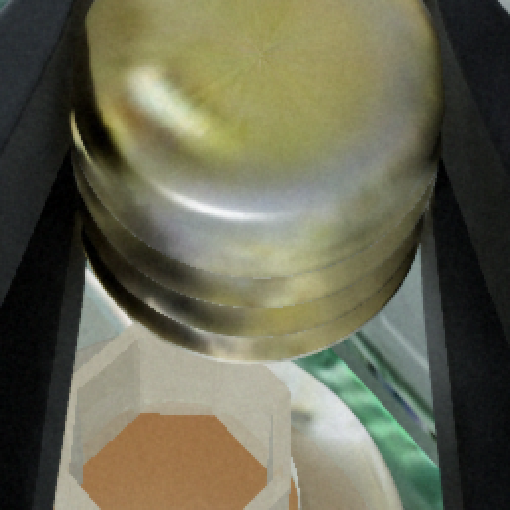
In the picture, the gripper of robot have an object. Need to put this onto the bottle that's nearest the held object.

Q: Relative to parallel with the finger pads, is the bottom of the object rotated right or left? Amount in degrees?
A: 1.3° left
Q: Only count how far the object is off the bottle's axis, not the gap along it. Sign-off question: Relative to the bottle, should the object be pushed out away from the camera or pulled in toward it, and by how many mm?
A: In toward the camera, 6 mm
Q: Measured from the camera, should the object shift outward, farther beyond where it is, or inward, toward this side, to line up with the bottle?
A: Inward
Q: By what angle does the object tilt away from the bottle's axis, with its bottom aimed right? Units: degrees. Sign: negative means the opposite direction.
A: 0.6
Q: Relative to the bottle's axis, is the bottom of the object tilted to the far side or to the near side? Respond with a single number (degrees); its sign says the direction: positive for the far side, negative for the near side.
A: 3.9
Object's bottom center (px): (250, 191)
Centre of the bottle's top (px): (172, 433)
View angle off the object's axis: 29.2°
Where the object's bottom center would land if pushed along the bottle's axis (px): (239, 365)
